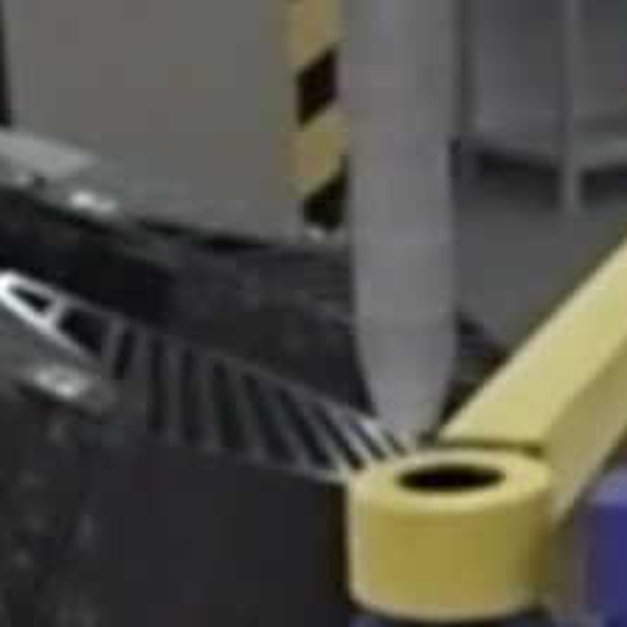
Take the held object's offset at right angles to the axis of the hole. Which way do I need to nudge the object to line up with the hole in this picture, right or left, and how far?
Right, 2.6 mm
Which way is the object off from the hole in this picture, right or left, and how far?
Left, 2.6 mm
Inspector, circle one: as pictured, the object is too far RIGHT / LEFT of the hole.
Left
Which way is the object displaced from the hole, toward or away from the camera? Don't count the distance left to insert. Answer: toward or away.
toward
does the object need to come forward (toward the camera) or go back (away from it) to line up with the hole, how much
back, 9.6 mm
